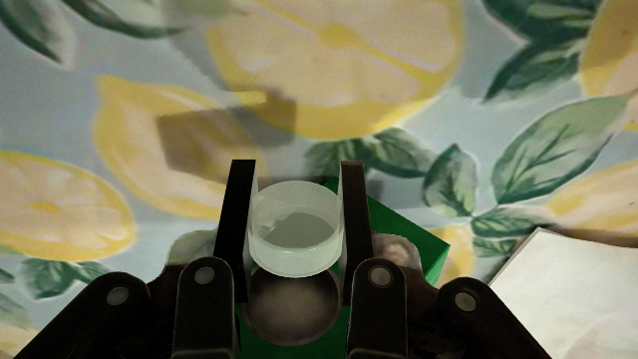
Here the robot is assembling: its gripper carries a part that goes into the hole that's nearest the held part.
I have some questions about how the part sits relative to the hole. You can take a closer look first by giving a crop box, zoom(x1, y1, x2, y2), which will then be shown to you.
zoom(200, 139, 420, 359)
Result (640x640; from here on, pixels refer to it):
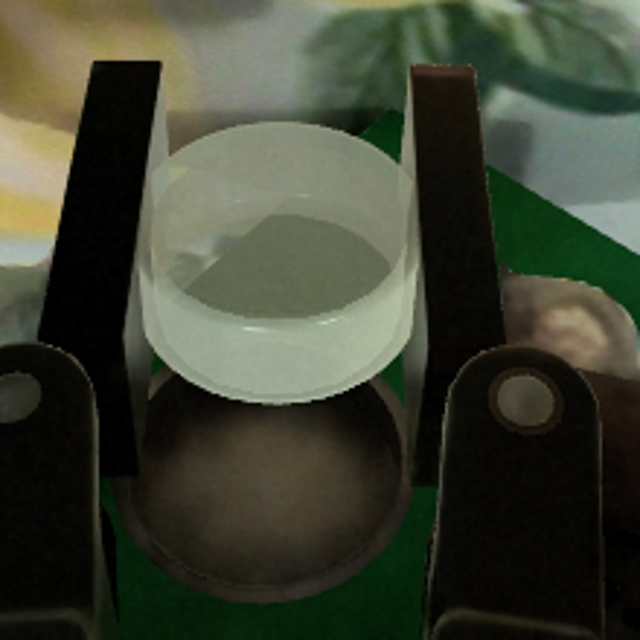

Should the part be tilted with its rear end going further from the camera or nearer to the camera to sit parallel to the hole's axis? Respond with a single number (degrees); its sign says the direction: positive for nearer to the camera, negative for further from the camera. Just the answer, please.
7

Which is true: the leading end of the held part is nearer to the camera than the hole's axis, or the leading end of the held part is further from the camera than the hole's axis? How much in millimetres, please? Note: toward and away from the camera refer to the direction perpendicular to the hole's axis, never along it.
further, 2 mm

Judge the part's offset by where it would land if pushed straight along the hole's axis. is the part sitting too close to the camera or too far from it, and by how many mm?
too far from the camera, 2 mm

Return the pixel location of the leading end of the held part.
[279, 298]

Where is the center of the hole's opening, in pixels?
[264, 456]

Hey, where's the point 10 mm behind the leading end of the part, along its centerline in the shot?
[279, 226]

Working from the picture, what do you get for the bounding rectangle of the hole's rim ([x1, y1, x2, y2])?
[126, 342, 402, 588]

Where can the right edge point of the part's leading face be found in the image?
[420, 294]

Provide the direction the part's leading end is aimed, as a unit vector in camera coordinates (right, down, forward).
[-0.02, 0.77, 0.64]

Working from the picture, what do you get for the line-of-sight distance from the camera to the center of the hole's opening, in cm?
16.3 cm

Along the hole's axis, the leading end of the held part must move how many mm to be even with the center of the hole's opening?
27 mm

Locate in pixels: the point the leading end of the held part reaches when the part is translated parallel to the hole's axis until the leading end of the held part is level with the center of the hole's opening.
[282, 441]
